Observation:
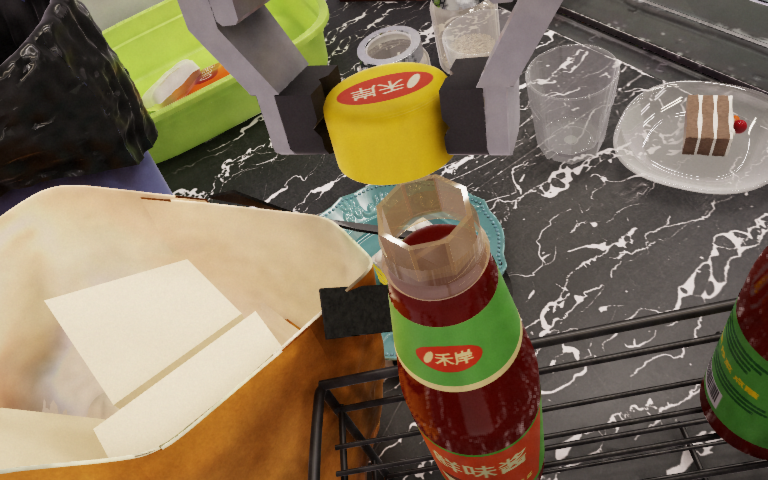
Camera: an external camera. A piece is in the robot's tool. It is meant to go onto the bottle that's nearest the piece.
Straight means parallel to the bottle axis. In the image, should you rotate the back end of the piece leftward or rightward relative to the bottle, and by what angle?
Leftward, 4.0°
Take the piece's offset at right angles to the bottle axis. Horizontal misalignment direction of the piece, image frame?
left
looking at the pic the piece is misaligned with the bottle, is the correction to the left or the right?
to the right
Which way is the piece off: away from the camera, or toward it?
away
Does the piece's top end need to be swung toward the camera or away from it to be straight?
The top end needs to be swung toward the camera.
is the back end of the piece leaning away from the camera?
yes
